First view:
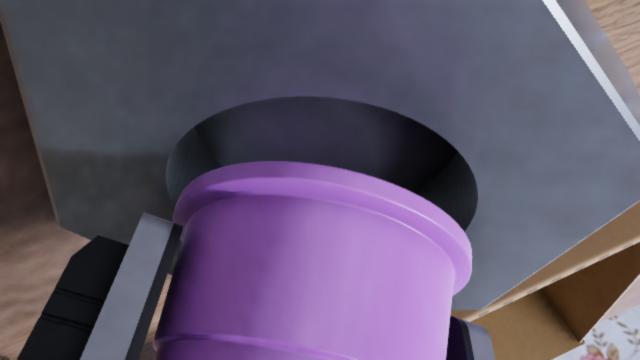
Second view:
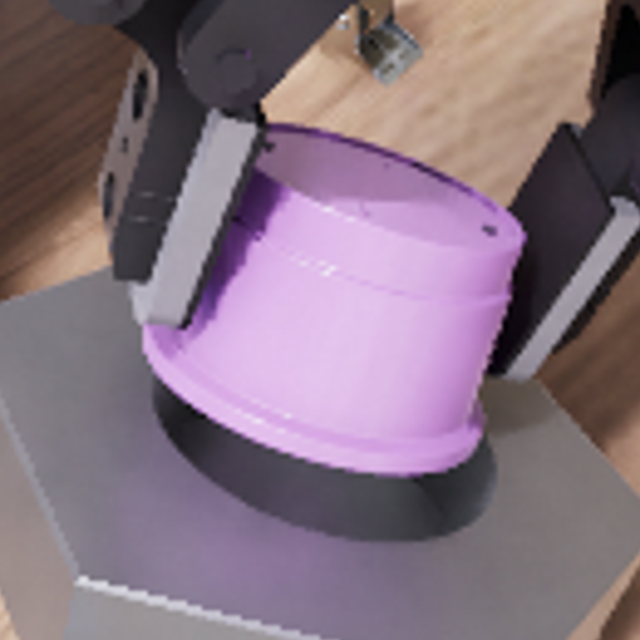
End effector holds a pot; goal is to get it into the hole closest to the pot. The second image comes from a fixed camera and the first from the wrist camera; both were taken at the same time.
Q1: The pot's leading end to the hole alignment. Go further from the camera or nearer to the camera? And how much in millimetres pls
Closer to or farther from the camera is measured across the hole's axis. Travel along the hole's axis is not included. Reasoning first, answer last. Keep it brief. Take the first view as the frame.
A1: The first view: leading end at (321, 243), hole at (319, 207)
The second view: leading end at (314, 380), hole at (330, 423)
Let g be the gap along the axis, d the offset away from the first view's camera, and s the offset to the right in the first view
s ≈ 0.9 mm
In the first view it looks 7.2 mm out along the axis: 0.83 g + 0.55 d = 7.2
In the second view it looks -4.8 mm across the axis (right is positive): -0.77 d - 0.64 s = -4.8
Solving: g = 5.0 mm, d = 5.5 mm
Final answer: 5.5 mm nearer
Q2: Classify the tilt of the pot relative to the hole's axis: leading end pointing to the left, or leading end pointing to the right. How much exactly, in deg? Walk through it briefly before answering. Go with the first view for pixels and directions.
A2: Leading end at (321, 243)
20 mm back along its center line: (301, 344)
If it were straight, that would be at (312, 342)
The difference has a component of 10.8 px to the left
At about 5.61 px/mm, that's 10.8 / 5.61 = 1.9 mm
Its tail end leans asin(1.9 / 20) = 5° that way, so its leading end points to the right
Final answer: 5 degrees right
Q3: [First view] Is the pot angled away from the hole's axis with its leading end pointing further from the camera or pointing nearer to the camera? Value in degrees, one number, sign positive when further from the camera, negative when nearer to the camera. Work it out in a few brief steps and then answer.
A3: Leading end at (321, 243)
20 mm back along its center line: (301, 344)
If it were straight, that would be at (312, 342)
The difference has a component of 3.3 px further from the camera
At about 1.88 px/mm, that's 3.3 / 1.88 = 1.8 mm
Its tail end leans asin(1.8 / 20) = 5° that way, so its leading end points nearer to the camera
Final answer: -5
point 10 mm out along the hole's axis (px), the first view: (315, 252)
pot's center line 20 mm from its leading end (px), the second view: (351, 268)
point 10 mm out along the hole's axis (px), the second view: (347, 373)
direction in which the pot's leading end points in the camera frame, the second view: [-0.32, 0.79, 0.52]
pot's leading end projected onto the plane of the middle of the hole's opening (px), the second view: (306, 405)
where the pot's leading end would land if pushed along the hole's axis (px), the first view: (322, 222)
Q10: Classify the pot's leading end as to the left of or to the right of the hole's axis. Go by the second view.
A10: left
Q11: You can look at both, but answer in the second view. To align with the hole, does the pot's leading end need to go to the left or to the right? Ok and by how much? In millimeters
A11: 4.7 mm right
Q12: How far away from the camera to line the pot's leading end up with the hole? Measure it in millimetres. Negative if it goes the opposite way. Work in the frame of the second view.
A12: -2.8
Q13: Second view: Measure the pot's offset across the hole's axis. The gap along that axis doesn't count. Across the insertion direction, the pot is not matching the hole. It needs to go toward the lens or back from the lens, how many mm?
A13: Toward the lens, 2.8 mm.
